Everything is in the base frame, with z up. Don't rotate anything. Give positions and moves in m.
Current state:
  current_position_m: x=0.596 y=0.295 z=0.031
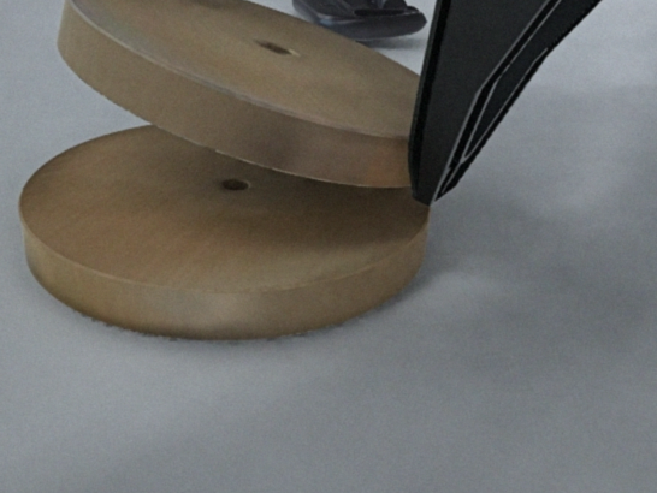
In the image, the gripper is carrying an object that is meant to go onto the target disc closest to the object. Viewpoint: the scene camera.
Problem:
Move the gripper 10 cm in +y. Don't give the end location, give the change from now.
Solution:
x=0.000 y=0.100 z=0.000

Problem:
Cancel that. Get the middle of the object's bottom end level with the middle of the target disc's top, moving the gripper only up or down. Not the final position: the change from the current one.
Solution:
x=0.000 y=0.000 z=-0.019
